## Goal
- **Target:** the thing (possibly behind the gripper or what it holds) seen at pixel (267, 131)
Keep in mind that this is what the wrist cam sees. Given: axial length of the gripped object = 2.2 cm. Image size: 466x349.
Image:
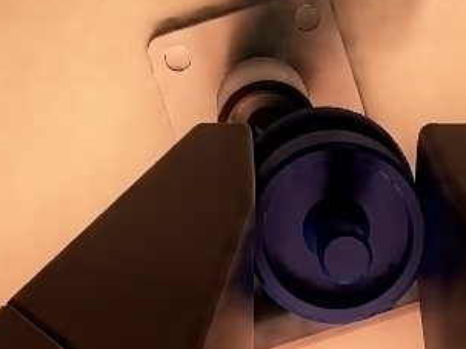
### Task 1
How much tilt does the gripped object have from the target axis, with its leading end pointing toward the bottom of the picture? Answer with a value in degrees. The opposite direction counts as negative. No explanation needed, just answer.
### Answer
1
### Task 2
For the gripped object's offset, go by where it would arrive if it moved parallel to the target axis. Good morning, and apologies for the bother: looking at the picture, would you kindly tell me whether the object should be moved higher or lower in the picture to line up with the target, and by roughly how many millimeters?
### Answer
Higher, by 5.0 mm
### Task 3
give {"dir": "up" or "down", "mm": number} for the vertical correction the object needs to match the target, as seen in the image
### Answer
{"dir": "up", "mm": 5.0}
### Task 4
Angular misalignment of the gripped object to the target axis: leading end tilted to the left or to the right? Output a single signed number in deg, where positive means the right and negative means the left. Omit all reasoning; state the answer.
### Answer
0
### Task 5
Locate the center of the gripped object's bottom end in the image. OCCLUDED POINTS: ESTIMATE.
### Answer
[324, 193]
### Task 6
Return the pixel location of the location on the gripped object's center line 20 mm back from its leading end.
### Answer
[344, 251]
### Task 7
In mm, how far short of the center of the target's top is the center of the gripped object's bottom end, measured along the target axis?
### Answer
Hard to tell when looking along the axis: probably 0 to 3 mm. A look from the side would help.
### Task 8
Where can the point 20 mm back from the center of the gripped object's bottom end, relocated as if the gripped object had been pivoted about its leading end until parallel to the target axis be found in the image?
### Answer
[344, 258]
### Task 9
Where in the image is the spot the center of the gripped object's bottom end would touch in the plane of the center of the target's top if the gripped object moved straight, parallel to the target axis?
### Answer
[323, 191]
